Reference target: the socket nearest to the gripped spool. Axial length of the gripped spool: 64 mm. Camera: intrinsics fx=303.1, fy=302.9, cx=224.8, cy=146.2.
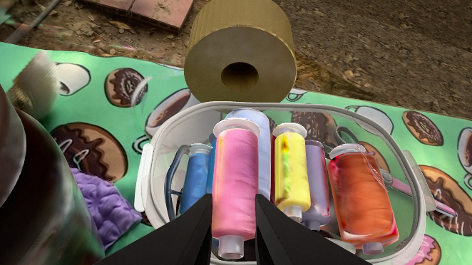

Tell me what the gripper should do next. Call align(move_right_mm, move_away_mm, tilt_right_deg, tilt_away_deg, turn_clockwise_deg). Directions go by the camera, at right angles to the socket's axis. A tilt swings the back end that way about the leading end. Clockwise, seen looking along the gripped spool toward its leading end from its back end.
align(0.7, 16.9, 0, -5, 0)
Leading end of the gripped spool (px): (236, 130)
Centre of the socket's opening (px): (239, 77)
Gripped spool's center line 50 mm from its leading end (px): (233, 223)
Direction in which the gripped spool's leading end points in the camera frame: [0.05, -0.85, 0.53]
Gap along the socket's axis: 64 mm
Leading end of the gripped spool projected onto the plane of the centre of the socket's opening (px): (239, 56)
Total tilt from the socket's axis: 5.5°
